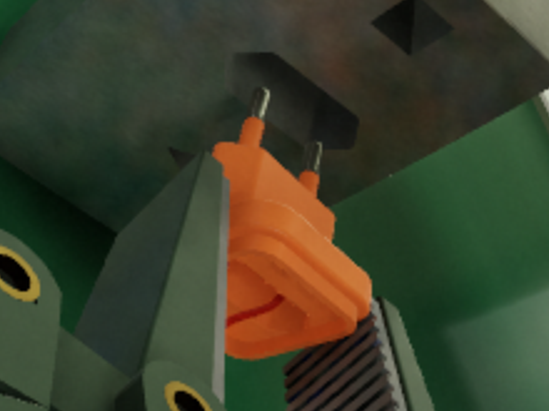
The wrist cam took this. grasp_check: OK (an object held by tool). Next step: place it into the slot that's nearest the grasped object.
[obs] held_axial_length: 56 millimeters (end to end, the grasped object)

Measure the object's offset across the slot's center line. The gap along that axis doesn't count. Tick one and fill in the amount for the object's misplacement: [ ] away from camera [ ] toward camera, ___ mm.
Away from camera, 2.4 mm
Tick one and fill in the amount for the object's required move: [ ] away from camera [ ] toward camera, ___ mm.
Toward camera, 2.4 mm
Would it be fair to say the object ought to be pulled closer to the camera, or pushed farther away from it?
pulled
